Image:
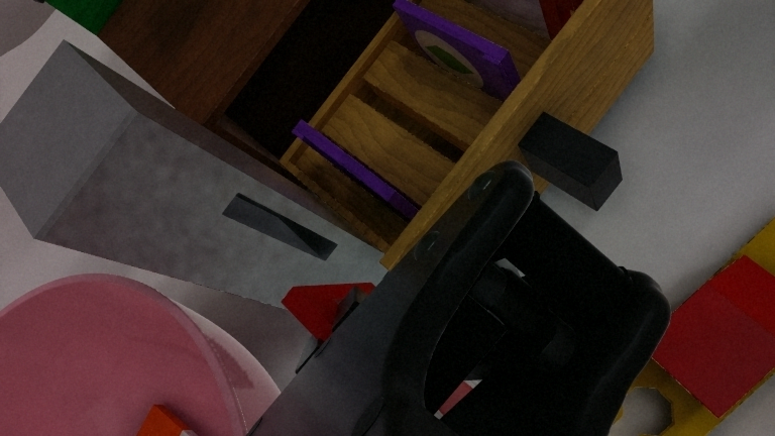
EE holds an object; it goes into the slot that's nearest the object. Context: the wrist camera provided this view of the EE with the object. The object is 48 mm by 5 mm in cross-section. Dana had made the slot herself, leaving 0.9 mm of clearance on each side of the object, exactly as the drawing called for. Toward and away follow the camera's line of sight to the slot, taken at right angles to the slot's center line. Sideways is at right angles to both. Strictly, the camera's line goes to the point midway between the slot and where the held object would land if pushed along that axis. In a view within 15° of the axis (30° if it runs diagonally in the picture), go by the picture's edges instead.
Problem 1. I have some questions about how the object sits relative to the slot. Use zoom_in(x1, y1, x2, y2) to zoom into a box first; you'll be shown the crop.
zoom_in(70, 66, 440, 436)
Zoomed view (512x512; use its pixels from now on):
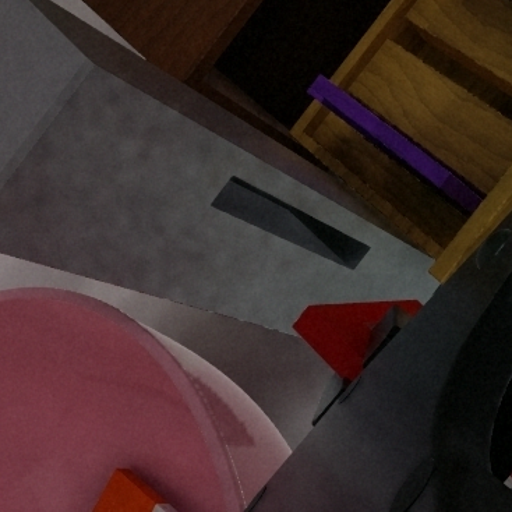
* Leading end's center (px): (362, 310)
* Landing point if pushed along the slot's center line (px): (295, 246)
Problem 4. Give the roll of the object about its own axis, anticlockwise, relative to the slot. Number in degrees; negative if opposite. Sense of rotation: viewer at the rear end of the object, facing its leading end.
7
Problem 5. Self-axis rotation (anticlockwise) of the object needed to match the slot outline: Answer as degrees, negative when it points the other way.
-7
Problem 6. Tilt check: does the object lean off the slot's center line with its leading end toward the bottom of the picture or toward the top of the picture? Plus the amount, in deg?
0 deg
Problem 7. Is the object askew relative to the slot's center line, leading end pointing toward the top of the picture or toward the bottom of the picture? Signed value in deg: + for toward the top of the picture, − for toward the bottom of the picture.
0
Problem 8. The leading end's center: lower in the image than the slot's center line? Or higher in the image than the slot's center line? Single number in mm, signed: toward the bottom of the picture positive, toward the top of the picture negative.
3
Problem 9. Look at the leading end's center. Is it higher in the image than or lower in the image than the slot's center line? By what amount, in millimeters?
Lower, 3 mm
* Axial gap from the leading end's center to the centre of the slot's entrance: 22 mm
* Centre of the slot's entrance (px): (301, 229)
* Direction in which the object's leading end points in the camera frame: [-0.71, -0.62, 0.32]
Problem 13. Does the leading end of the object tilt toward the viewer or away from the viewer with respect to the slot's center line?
Toward
